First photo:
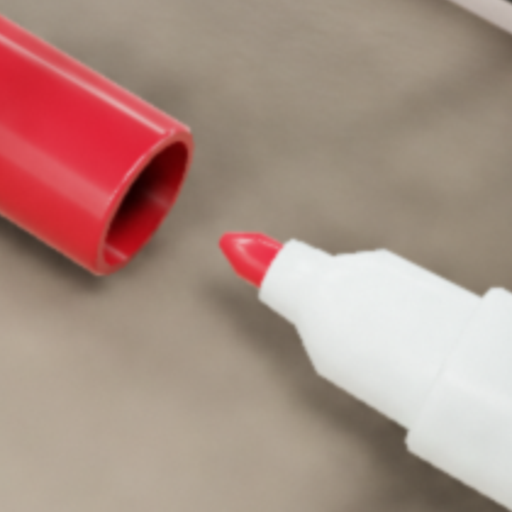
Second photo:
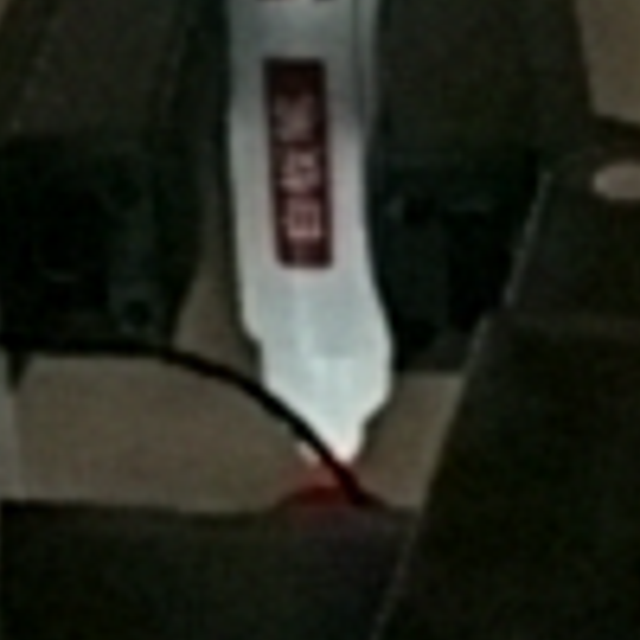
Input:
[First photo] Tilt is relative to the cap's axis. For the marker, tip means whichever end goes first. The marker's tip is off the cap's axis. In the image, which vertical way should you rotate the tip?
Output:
Up
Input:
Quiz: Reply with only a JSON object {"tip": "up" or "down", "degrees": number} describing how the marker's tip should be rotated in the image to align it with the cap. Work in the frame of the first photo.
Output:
{"tip": "up", "degrees": 2}
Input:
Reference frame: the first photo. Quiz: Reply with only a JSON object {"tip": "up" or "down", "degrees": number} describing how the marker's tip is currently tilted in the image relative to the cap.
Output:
{"tip": "down", "degrees": 2}
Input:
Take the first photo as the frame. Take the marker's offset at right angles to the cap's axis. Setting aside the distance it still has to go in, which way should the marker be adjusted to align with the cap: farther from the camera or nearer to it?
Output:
Farther
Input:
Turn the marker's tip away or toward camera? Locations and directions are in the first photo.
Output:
toward
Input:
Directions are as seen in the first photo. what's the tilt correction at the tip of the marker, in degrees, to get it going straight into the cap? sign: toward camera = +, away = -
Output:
+3°
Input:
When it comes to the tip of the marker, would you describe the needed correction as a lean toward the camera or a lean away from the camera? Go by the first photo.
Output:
Toward
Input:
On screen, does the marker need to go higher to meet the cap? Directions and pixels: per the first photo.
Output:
No
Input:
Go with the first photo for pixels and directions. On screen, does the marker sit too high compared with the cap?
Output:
Yes
